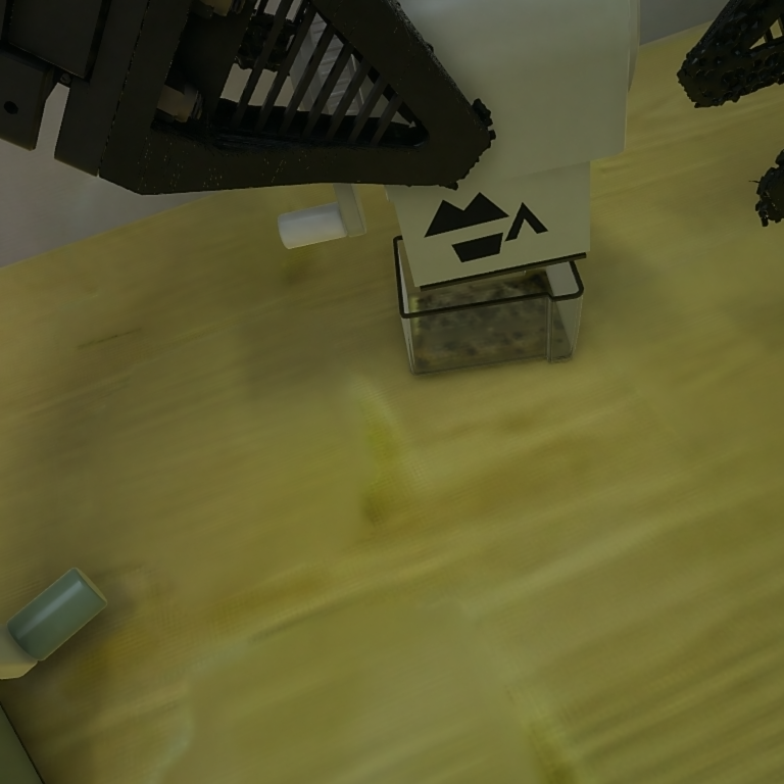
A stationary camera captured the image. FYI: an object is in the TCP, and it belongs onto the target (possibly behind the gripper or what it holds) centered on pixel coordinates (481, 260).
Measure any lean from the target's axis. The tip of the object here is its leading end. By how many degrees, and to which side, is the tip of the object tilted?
3° to the right
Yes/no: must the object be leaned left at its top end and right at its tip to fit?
no
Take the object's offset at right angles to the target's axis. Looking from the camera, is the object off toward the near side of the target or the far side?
Near side
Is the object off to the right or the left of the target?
It's off to the right.
